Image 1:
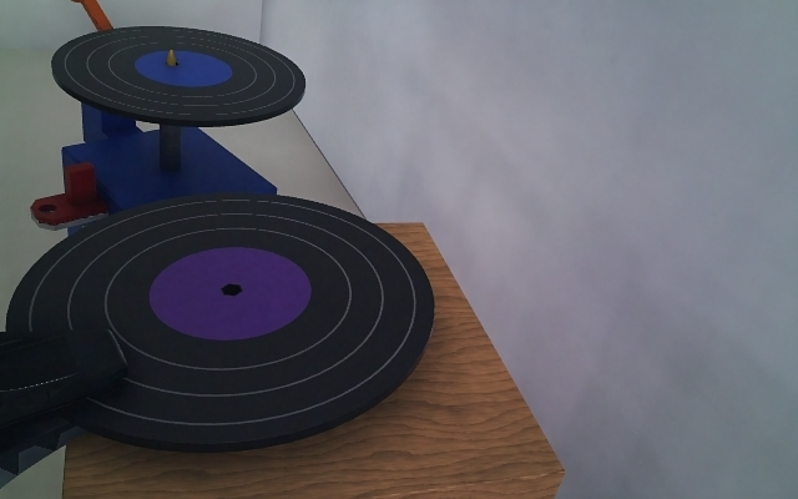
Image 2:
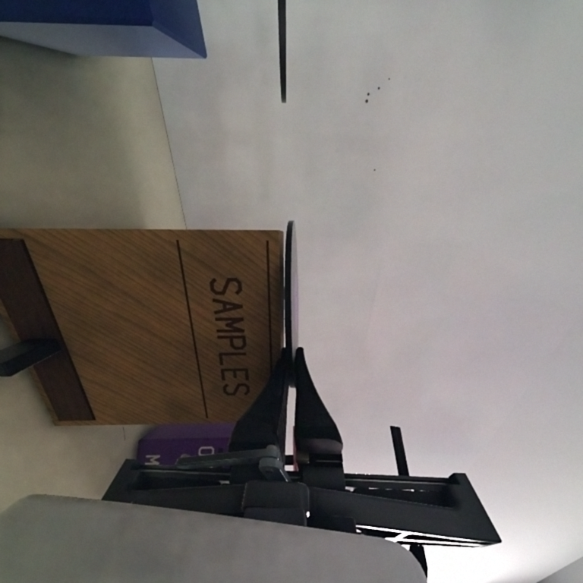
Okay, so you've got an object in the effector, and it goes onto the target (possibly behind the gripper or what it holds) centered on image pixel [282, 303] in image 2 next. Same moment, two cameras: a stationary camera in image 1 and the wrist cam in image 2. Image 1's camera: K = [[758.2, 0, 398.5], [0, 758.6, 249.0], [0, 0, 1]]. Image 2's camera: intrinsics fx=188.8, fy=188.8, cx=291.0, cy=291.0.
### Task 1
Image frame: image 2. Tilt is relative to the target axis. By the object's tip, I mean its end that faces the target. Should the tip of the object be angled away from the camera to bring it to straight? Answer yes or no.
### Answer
no
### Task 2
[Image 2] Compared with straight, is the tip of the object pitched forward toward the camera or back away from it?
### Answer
The tip is pitched back away from the camera.
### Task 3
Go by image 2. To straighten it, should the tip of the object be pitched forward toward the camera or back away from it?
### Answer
The tip should be pitched forward toward the camera.
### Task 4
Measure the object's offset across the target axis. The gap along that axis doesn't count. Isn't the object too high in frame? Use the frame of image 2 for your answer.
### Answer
Yes
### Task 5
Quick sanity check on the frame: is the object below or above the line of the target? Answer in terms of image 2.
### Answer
Above
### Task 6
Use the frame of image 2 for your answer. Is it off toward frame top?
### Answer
Yes
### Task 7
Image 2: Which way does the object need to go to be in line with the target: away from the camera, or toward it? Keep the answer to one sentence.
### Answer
It needs to go away from the camera.
